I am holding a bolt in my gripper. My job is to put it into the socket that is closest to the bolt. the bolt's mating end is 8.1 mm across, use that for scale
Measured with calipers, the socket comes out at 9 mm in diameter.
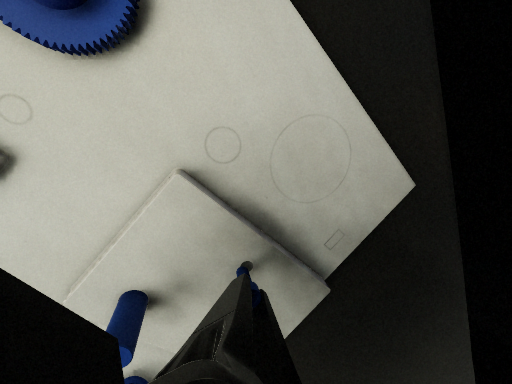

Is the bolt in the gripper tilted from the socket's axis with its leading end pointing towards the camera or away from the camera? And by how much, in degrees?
Unclear from this view: somewhere between 2.0° away and 33.0° away. I'd look again from closer, or from another side.
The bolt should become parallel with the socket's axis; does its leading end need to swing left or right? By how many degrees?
Can't tell exactly from this view: probably between 19.0° left and 12.0° right. A closer look or another angle would help.
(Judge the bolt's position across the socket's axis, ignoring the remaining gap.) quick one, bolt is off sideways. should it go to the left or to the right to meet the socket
to the right
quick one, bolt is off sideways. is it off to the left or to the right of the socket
to the left
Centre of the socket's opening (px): [246, 266]
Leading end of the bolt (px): [242, 271]
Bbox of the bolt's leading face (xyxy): [236, 265, 247, 276]
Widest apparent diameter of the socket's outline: 13 px
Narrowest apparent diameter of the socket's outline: 11 px
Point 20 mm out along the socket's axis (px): [253, 287]
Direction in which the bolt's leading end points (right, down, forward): [-0.22, -0.20, 0.95]
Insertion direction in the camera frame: [-0.25, -0.30, 0.92]
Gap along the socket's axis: 2.1 mm
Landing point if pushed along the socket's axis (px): [241, 269]
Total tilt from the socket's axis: 6.2°
